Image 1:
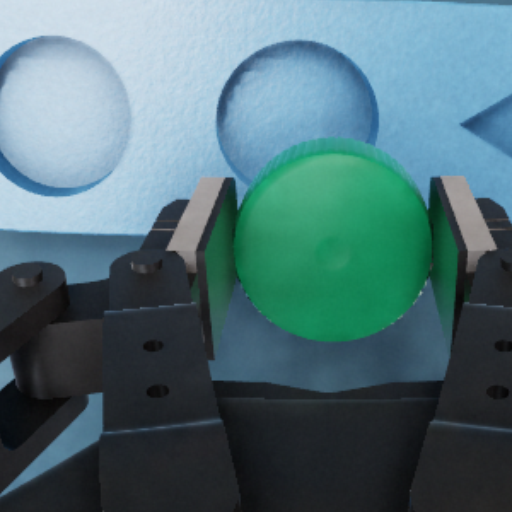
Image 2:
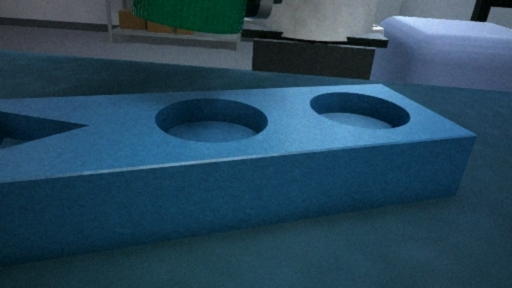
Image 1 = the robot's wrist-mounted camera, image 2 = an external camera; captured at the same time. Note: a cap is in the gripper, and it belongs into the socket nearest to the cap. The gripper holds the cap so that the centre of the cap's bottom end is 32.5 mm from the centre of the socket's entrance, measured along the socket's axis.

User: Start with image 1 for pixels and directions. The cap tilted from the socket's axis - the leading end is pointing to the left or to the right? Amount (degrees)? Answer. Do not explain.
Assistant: right, 7°

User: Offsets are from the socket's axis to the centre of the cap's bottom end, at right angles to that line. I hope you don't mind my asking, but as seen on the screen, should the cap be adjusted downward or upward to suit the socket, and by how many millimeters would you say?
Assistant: Upward, 19.4 mm

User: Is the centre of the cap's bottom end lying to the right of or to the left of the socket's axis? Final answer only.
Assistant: right

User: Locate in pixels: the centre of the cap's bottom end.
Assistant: [333, 229]

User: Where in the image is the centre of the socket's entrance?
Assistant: [298, 122]

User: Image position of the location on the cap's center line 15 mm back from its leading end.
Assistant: [333, 249]

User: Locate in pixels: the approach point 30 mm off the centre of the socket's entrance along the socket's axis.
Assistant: [309, 142]

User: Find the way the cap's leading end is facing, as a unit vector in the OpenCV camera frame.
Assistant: [0.01, -0.09, 1.00]

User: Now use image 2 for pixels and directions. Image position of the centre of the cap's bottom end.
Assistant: [188, 20]

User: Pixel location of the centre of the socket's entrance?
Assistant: [212, 117]

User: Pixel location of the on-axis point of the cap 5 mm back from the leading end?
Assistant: [190, 7]

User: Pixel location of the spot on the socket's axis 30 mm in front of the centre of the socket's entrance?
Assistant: [213, 37]

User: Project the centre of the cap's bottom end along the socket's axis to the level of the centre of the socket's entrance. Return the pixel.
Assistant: [189, 100]

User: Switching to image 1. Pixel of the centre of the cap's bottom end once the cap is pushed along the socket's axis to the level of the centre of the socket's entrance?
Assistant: [317, 194]

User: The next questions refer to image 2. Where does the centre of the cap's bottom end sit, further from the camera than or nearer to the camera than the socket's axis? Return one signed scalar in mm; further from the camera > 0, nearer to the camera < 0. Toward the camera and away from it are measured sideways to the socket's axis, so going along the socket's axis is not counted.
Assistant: 17.9

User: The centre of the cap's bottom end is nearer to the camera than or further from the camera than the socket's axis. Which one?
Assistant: further
